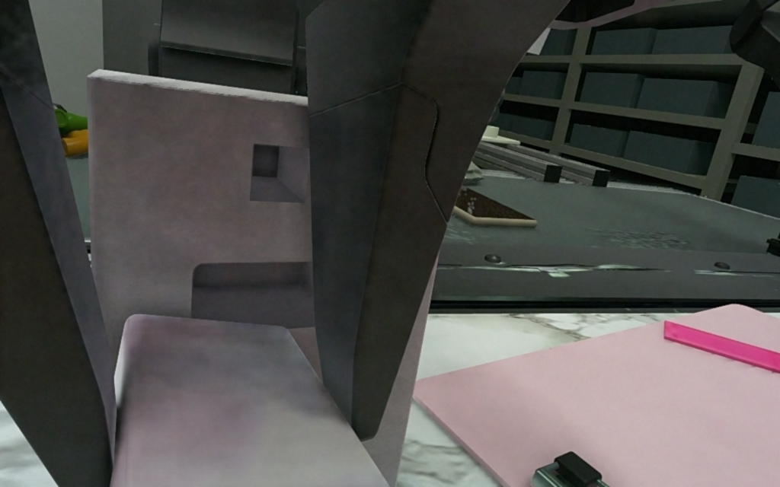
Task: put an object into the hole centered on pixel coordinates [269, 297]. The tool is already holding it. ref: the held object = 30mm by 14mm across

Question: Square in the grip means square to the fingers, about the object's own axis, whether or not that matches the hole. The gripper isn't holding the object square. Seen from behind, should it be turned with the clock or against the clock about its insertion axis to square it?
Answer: It should be turned against the clock.

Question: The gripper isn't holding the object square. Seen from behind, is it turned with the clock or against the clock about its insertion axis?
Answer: It's turned with the clock.
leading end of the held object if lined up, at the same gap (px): (282, 320)
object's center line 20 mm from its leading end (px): (221, 405)

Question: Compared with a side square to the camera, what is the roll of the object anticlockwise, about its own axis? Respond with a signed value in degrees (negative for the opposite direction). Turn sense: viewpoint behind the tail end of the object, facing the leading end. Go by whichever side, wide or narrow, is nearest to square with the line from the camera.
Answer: -24.4

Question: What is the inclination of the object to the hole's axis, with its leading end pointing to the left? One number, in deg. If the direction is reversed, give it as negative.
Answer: +1.5
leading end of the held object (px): (206, 351)
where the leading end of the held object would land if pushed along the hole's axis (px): (199, 324)
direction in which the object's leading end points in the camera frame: [-0.43, -0.25, 0.87]

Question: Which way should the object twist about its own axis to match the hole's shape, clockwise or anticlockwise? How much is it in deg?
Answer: 9.5 deg anticlockwise

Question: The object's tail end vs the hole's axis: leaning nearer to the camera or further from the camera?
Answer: nearer

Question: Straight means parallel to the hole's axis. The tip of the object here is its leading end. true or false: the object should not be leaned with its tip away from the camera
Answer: true
